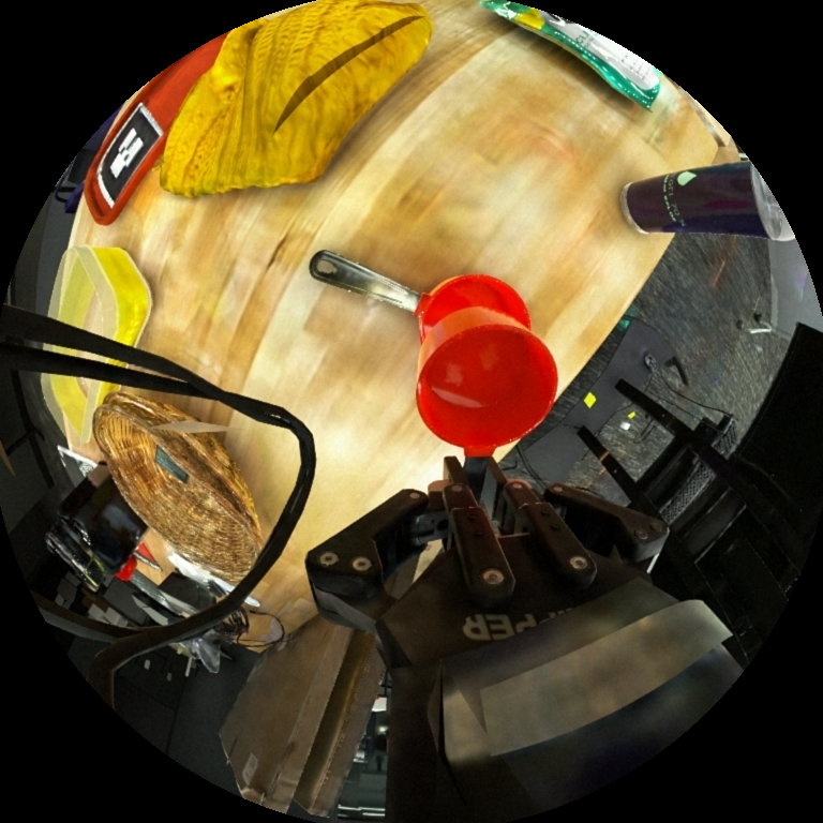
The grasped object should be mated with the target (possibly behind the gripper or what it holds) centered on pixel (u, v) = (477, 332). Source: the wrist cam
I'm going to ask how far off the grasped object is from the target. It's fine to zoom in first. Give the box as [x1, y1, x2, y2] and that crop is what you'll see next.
[360, 240, 580, 460]
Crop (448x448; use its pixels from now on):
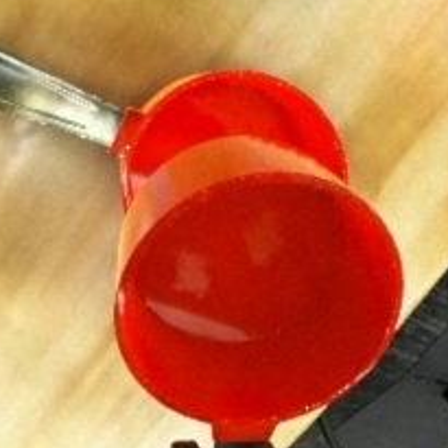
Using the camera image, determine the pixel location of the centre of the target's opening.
[239, 187]
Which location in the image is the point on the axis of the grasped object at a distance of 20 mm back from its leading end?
[254, 287]
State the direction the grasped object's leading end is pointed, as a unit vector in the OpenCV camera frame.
[0.00, -0.58, 0.82]
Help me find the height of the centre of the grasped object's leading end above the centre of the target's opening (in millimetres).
37
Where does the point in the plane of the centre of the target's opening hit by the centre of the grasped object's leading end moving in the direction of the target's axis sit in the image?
[212, 213]
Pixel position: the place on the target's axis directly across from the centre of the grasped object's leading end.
[271, 217]
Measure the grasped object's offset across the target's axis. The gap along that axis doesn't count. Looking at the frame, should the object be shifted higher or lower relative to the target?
Higher
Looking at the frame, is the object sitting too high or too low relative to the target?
Too low
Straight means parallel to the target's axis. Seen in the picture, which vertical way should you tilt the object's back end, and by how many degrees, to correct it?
Up, 9°
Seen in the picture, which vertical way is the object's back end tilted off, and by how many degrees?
Down, 9°
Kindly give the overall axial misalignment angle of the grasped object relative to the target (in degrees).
9
